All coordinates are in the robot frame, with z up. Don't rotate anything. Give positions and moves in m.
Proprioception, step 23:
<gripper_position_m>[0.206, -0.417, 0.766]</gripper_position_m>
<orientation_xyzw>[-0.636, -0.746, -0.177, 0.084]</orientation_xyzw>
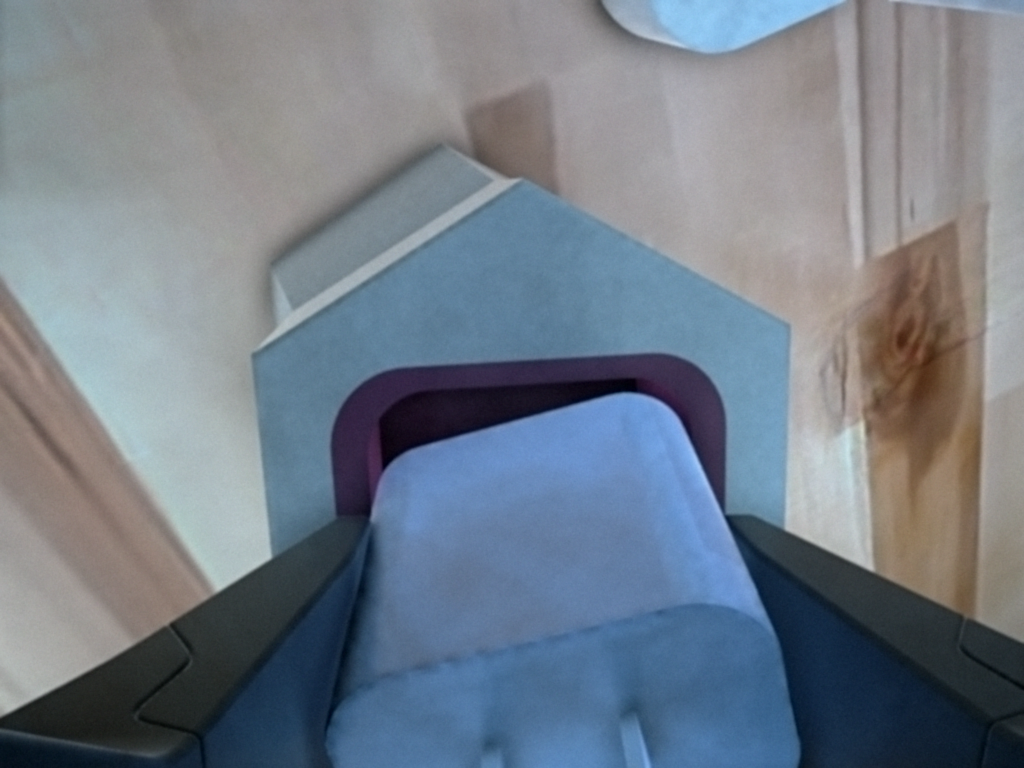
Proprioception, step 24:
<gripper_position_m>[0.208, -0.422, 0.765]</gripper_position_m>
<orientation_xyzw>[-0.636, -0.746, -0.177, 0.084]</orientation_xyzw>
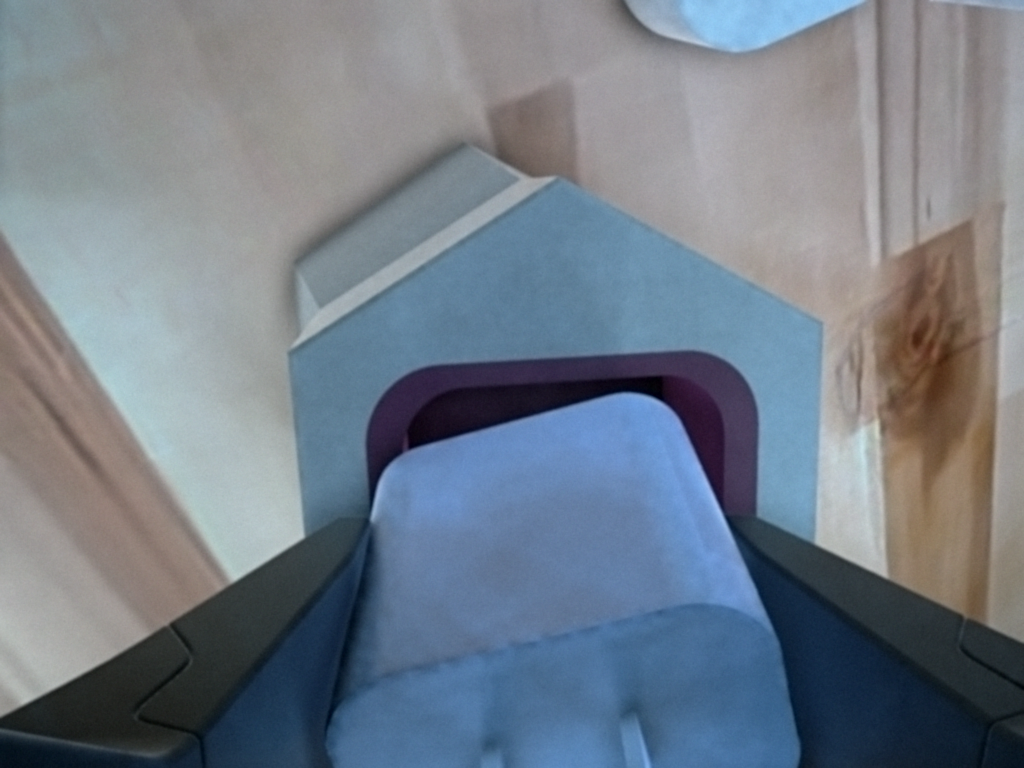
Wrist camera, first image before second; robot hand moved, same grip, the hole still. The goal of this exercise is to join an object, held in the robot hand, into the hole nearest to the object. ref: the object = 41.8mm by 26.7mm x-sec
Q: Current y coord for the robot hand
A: -0.422
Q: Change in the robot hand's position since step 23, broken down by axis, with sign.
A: [0.002, -0.005, -0.001]
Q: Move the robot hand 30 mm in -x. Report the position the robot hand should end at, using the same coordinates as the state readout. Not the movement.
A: [0.178, -0.422, 0.765]
